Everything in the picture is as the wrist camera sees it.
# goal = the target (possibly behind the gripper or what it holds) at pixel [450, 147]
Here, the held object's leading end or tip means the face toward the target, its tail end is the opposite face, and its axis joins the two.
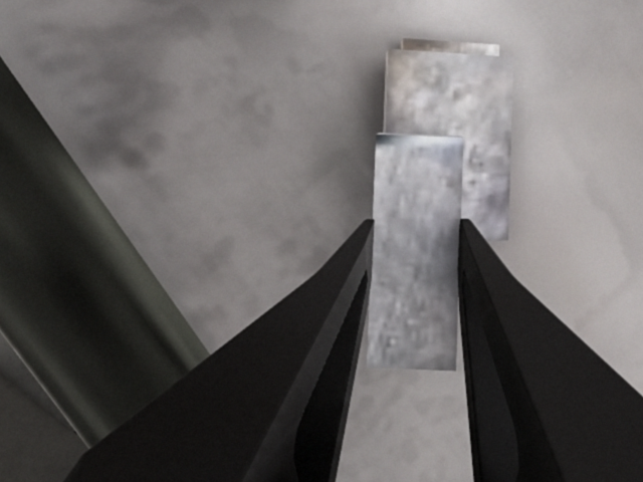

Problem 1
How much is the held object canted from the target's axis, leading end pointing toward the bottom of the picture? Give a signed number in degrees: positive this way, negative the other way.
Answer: 1

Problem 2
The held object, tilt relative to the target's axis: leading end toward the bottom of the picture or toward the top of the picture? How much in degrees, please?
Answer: 1° down

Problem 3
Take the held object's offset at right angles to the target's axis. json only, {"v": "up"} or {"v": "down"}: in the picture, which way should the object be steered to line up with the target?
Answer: {"v": "up"}

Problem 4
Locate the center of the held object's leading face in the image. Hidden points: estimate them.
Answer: (416, 241)

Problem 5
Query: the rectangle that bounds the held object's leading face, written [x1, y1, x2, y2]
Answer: [370, 132, 460, 352]

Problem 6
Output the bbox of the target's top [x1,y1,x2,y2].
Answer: [380, 47, 514, 246]

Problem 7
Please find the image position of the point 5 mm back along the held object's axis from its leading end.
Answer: (415, 247)

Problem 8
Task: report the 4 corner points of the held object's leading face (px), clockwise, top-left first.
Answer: (379, 132), (460, 135), (453, 352), (370, 349)

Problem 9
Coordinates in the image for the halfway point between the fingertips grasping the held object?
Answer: (416, 234)

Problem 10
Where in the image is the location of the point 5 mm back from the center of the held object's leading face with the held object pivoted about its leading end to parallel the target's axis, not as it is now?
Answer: (418, 247)

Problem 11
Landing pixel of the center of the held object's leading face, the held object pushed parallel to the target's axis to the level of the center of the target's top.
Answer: (411, 230)
